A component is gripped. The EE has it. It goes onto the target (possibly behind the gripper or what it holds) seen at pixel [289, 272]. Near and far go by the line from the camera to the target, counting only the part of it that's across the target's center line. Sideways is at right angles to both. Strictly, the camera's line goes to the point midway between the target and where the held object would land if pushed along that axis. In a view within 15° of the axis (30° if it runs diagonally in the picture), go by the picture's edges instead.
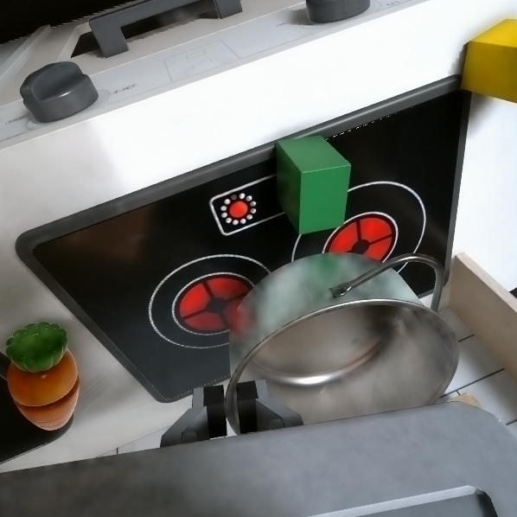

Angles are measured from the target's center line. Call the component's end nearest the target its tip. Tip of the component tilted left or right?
Right

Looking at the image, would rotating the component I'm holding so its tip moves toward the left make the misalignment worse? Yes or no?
No

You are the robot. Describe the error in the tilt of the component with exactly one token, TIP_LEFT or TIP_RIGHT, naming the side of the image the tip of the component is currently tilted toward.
TIP_RIGHT

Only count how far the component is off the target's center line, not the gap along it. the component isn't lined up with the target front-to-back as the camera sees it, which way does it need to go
back, away from the camera

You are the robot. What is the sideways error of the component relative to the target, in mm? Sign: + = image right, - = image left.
+2 mm

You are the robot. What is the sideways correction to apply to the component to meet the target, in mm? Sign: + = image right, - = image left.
-2 mm

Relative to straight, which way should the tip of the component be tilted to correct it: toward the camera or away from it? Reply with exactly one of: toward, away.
toward

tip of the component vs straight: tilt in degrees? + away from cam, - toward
+7°

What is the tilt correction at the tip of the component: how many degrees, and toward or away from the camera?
7° toward the camera
